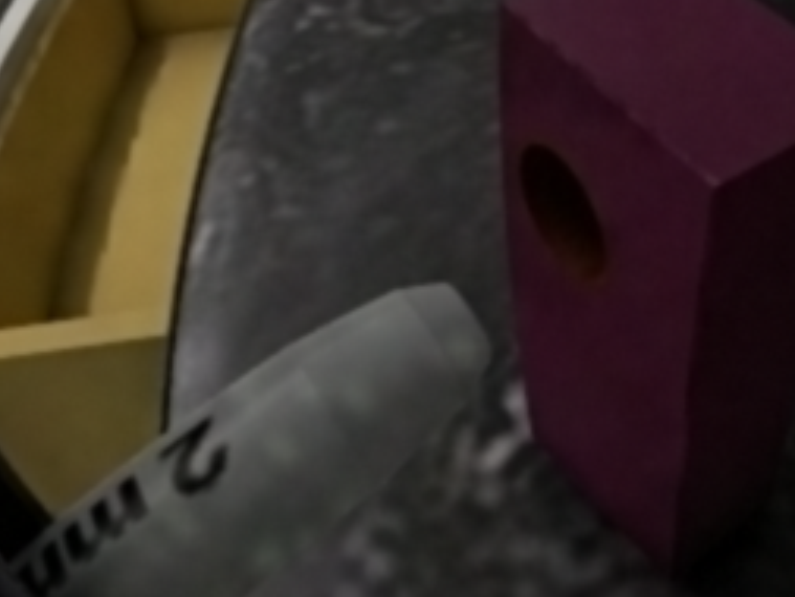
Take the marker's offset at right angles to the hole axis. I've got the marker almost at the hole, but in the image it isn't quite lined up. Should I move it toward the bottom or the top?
top
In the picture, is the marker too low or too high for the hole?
It's too low in the picture.
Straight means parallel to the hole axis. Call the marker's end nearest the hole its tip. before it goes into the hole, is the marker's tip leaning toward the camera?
yes
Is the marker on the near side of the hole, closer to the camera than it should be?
Yes
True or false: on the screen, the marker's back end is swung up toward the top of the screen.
False
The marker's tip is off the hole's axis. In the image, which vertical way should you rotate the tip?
Down
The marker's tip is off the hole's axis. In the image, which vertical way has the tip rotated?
Up
